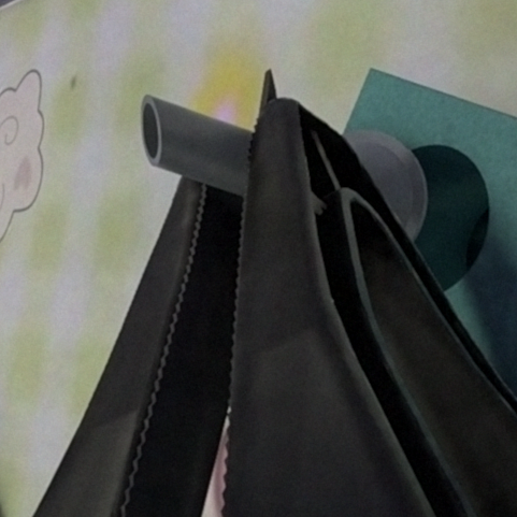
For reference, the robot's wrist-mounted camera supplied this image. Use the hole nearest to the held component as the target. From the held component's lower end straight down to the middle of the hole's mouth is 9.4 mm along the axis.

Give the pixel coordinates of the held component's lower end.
(359, 201)
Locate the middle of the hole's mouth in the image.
(421, 221)
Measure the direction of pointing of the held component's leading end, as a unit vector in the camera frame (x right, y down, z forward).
[0.49, 0.10, 0.87]
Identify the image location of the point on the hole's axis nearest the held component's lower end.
(380, 208)
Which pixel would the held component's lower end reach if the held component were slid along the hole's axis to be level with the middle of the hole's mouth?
(400, 215)
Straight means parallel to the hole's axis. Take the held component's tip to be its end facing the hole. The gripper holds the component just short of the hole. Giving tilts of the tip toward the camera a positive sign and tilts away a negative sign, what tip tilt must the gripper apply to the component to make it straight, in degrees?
+17°
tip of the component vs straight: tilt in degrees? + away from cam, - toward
+17°
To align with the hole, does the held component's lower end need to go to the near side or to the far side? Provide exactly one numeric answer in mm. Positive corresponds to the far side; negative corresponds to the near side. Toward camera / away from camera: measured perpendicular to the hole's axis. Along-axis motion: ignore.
-4.1
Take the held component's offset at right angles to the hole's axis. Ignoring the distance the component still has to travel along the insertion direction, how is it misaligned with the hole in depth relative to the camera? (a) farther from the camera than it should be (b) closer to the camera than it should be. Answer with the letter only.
a
